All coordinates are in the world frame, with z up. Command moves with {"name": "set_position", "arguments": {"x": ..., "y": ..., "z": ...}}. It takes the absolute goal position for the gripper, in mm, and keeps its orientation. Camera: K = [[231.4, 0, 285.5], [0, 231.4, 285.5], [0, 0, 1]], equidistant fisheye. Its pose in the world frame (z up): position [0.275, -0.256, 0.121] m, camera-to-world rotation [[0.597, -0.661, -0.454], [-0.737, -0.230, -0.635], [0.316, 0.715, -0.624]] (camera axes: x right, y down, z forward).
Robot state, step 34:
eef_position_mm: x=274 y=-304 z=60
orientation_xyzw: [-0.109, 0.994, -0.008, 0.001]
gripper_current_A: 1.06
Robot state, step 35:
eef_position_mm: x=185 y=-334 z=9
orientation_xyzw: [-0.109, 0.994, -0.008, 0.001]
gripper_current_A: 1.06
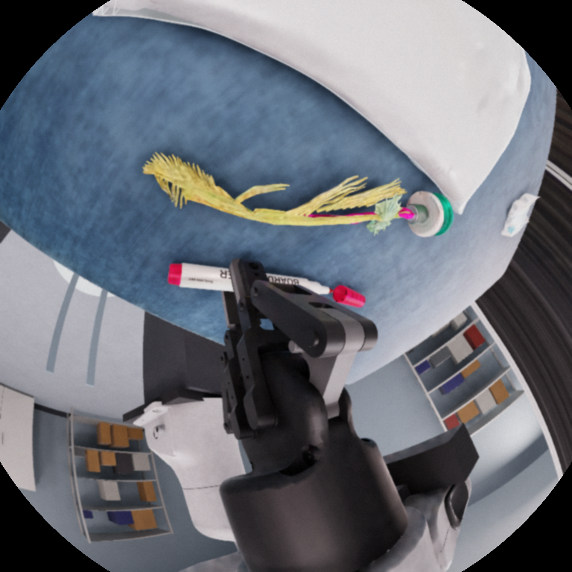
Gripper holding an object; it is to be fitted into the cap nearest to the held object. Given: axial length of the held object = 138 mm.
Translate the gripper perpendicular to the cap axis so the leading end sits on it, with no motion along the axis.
{"name": "set_position", "arguments": {"x": 184, "y": -334, "z": 9}}

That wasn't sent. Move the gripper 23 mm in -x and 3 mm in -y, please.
{"name": "set_position", "arguments": {"x": 162, "y": -337, "z": 9}}

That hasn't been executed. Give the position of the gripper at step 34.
x=274 y=-304 z=60
